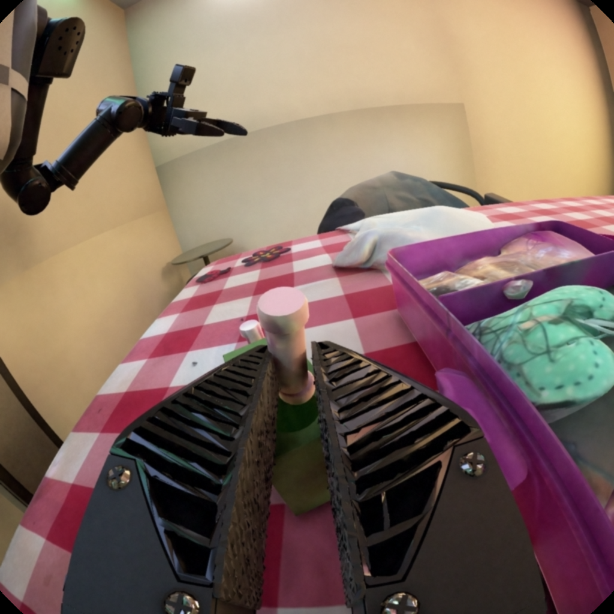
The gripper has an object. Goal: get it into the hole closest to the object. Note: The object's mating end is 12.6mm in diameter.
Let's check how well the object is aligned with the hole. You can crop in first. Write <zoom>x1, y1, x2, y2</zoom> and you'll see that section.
<zoom>150, 260, 380, 490</zoom>
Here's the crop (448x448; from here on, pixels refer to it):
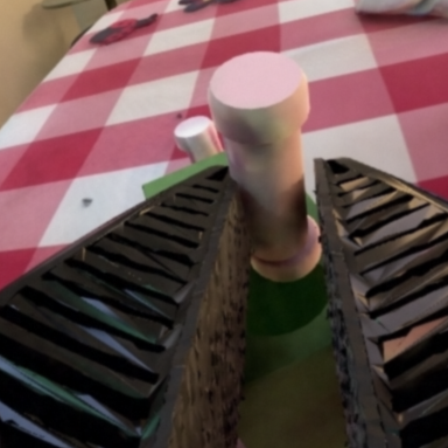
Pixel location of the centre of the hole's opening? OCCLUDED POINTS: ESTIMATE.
(278, 294)
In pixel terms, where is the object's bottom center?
(285, 254)
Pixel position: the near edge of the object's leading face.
(296, 284)
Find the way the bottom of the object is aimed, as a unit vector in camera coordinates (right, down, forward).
[0.06, 0.76, 0.64]
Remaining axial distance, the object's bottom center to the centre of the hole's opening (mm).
2.0 mm
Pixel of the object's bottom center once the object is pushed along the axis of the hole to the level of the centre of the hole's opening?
(288, 262)
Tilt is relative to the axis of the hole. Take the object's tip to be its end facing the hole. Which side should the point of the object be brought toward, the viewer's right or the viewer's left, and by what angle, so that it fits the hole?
The viewer's right, 5°
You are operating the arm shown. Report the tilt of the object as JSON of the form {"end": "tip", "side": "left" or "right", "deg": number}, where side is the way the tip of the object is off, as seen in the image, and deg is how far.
{"end": "tip", "side": "left", "deg": 5}
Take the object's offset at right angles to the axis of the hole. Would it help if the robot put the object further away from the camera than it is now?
No
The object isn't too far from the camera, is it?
Yes, it is.
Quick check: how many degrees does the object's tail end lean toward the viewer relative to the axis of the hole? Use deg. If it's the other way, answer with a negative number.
+16
